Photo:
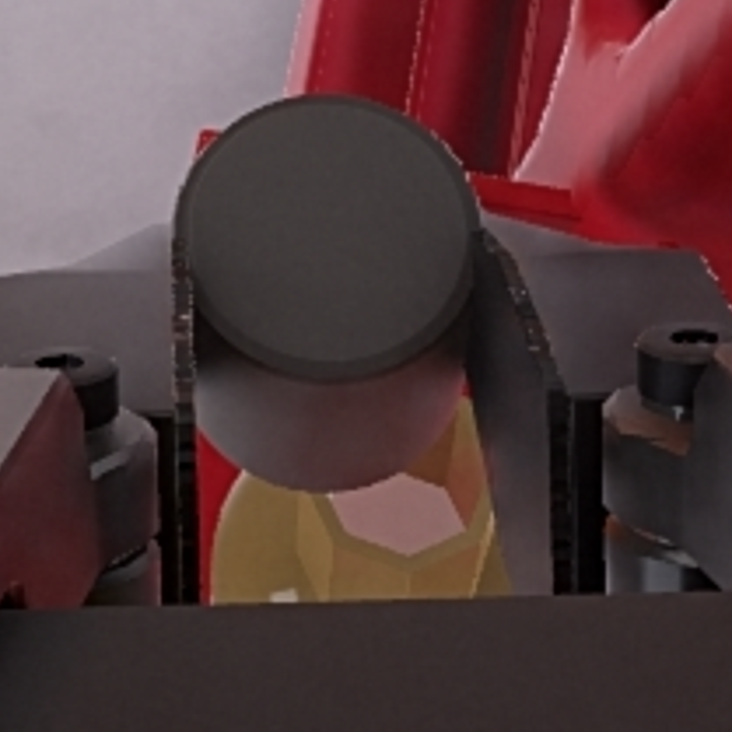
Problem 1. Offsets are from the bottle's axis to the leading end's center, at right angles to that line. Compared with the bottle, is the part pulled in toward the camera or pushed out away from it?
Pulled in

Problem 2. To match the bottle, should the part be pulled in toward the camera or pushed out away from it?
Pushed out

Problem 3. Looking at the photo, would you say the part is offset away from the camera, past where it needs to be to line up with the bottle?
No

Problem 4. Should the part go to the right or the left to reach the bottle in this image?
The right

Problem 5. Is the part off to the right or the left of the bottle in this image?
The left
